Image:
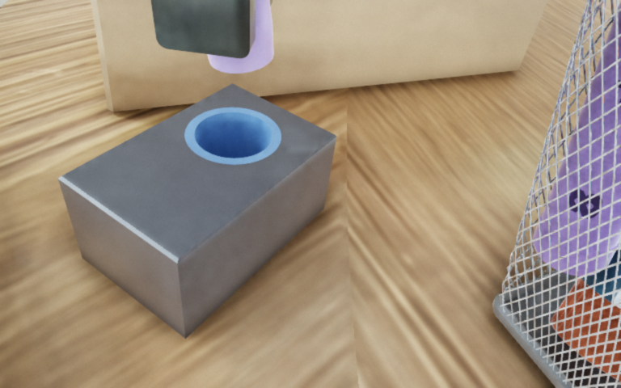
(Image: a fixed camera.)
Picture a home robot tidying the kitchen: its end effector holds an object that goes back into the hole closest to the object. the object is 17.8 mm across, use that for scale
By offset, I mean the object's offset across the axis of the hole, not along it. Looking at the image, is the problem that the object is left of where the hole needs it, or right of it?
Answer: It's right of it.
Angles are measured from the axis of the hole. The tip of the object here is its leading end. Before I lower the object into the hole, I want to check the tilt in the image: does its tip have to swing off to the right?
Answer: No
